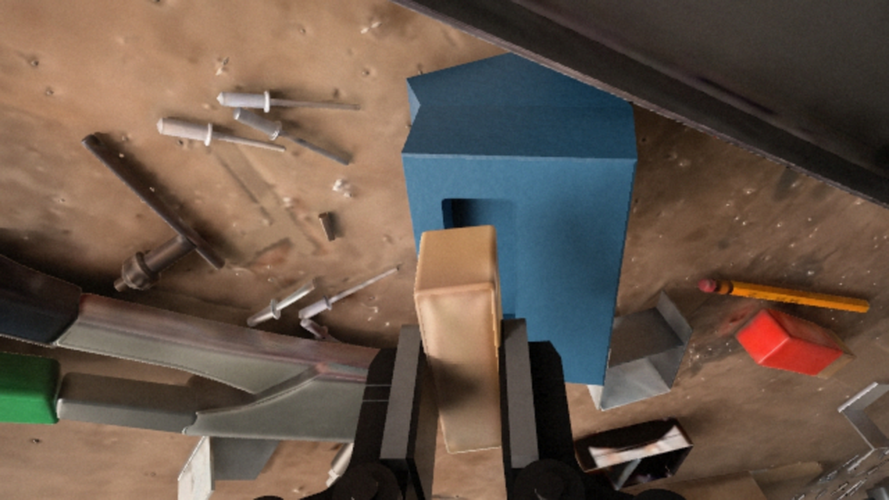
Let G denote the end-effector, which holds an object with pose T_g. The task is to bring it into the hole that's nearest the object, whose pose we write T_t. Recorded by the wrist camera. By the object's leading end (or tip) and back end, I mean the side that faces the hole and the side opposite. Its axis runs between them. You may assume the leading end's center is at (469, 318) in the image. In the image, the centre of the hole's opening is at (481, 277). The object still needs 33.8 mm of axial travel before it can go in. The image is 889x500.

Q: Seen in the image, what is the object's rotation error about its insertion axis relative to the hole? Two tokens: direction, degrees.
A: anticlockwise 2
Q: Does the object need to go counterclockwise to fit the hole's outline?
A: No
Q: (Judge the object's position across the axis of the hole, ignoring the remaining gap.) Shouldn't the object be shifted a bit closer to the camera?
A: No
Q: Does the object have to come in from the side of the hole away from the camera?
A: No
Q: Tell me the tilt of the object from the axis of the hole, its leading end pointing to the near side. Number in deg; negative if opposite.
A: -5
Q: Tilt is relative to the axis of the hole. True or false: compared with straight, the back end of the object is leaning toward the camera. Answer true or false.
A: true
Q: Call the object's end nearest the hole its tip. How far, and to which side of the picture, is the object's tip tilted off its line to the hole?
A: 6° to the left
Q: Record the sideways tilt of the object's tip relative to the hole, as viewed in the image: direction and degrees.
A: Left, 6°
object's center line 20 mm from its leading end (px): (468, 381)
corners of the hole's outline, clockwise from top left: (440, 196), (514, 199), (515, 343), (456, 338)
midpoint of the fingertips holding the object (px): (466, 369)
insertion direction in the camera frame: [0.17, -0.67, 0.72]
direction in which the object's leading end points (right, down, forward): [0.05, -0.62, 0.78]
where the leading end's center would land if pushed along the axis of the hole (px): (486, 232)
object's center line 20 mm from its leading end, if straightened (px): (457, 384)
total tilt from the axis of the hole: 8°
